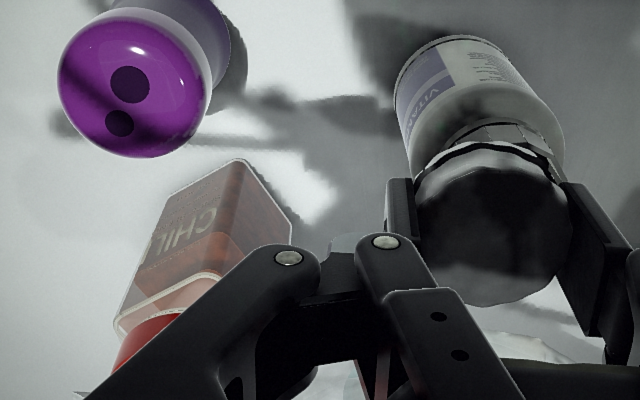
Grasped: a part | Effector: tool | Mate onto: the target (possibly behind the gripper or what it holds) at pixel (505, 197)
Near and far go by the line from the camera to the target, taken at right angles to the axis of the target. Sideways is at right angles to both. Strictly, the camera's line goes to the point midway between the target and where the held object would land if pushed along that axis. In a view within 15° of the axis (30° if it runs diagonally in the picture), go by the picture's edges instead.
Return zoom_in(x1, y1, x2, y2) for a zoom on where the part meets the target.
zoom_in(330, 80, 620, 370)
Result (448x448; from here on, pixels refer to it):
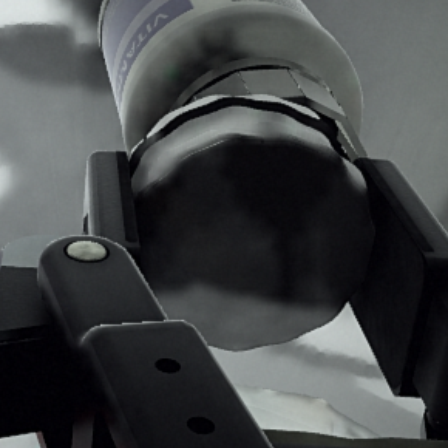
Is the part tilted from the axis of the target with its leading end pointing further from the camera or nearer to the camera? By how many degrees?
5.2 deg further
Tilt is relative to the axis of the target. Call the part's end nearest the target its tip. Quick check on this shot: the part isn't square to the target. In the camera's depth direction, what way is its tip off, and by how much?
Away from the camera, 5.2°
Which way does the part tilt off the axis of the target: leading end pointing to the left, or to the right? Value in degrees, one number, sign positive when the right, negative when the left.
1.0
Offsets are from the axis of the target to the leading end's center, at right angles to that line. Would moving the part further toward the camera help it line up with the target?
No
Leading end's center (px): (233, 204)
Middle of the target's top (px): (270, 181)
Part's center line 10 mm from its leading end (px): (243, 233)
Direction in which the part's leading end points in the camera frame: [0.06, -0.43, 0.90]
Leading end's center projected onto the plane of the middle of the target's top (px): (218, 170)
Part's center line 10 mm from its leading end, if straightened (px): (246, 237)
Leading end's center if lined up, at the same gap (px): (288, 216)
